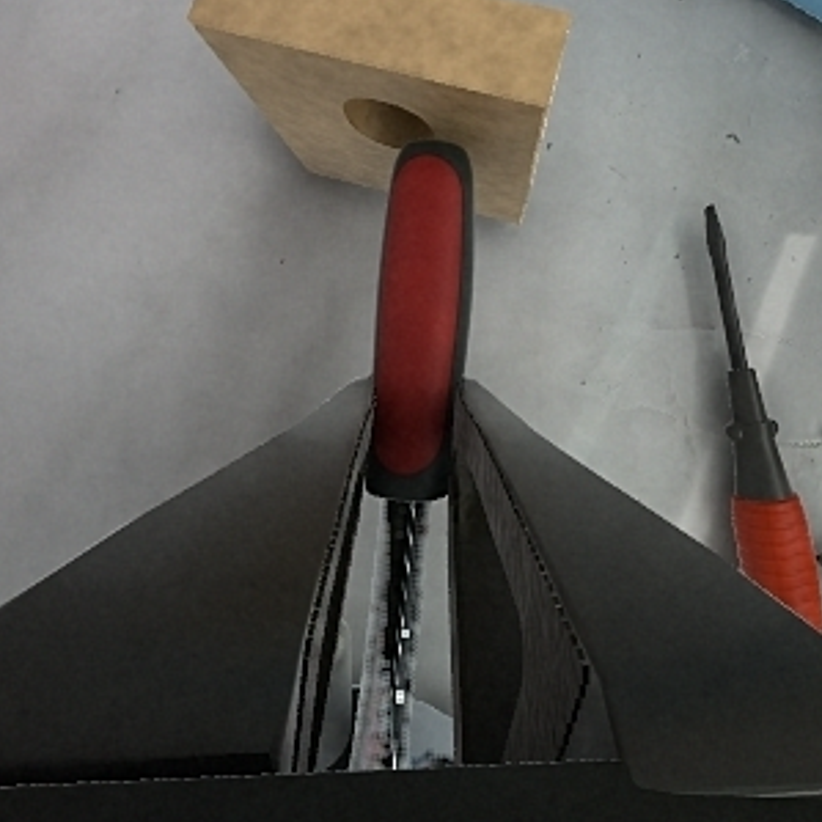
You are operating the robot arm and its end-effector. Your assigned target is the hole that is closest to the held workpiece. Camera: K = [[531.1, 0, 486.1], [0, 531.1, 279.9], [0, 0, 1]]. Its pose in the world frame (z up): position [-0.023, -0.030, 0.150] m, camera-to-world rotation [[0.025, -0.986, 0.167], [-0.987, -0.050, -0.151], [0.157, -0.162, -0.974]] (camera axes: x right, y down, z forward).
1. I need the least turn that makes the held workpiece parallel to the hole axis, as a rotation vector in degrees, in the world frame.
[0, 0, -10]

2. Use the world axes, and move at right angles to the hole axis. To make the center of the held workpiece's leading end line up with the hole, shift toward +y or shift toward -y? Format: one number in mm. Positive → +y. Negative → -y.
10

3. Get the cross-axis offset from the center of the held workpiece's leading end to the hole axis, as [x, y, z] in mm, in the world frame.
[2.3, 9.8, -0.6]

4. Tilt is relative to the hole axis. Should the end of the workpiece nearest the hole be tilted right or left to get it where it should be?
right

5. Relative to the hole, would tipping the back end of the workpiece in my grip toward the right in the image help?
No

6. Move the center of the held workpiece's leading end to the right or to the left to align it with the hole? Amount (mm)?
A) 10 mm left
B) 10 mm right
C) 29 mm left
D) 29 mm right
A
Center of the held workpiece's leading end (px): (436, 144)
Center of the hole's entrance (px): (390, 127)
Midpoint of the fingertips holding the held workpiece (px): (414, 408)
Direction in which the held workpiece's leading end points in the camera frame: [0.08, -0.98, 0.17]
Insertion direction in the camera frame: [0.25, -0.95, 0.20]

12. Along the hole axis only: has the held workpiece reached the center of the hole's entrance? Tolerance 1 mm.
Yes
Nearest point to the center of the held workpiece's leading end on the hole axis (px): (389, 131)
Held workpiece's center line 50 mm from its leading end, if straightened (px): (364, 384)
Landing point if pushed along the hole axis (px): (437, 140)
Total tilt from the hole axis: 10 degrees
